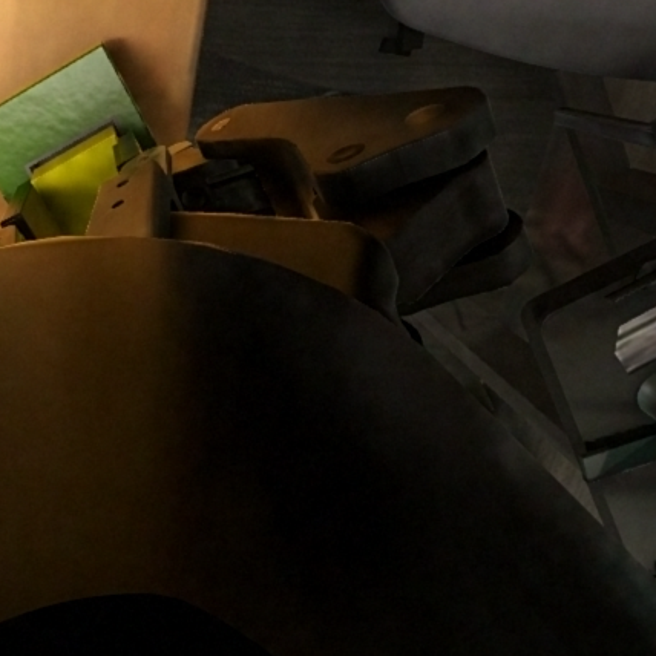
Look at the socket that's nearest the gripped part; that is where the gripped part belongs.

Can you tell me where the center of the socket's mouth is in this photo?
[89, 182]
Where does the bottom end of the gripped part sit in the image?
[90, 182]
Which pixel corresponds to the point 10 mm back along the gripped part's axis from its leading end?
[90, 191]
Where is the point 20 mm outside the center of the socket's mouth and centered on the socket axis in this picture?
[88, 201]
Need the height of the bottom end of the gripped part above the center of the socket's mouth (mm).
1 mm
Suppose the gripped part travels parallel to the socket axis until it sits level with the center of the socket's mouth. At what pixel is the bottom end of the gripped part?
[90, 181]
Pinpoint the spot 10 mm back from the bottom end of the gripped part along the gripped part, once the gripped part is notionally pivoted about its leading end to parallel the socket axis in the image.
[89, 191]
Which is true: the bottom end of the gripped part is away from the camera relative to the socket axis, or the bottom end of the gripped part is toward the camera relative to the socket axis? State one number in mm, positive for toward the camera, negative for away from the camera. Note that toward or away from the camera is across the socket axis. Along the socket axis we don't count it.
1
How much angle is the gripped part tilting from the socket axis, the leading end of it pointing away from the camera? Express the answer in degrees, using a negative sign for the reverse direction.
-1
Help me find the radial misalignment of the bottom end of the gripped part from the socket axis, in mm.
1 mm
